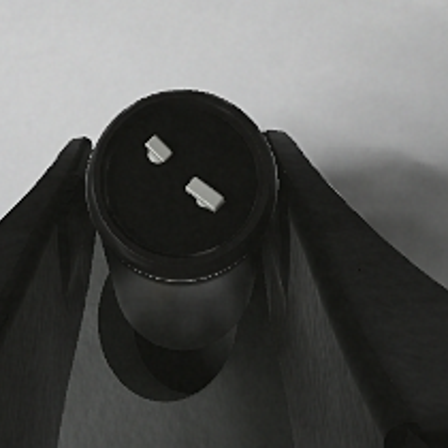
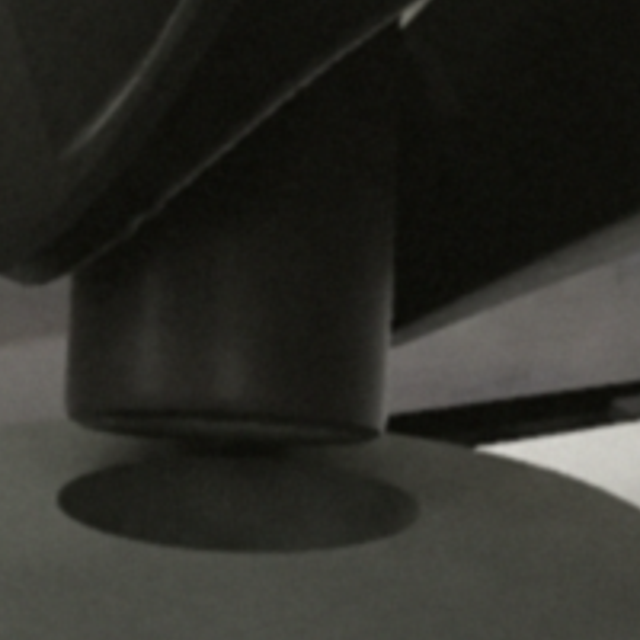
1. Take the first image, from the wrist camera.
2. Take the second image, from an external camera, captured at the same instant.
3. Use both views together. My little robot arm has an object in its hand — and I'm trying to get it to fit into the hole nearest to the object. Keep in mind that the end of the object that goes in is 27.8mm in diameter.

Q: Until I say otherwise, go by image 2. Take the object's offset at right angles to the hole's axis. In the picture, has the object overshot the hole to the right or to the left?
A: It has overshot to the left.
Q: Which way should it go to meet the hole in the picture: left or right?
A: Right
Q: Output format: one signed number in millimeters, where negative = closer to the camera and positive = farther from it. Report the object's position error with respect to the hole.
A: 7.9
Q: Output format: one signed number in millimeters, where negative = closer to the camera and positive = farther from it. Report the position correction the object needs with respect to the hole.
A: -7.9
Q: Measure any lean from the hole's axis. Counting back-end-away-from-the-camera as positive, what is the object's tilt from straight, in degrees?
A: 15.7 degrees
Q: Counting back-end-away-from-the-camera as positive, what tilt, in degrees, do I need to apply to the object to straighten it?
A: -15.7 degrees
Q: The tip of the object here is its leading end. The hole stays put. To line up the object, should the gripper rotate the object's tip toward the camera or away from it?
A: Rotate the tip 15.7° away from the camera.
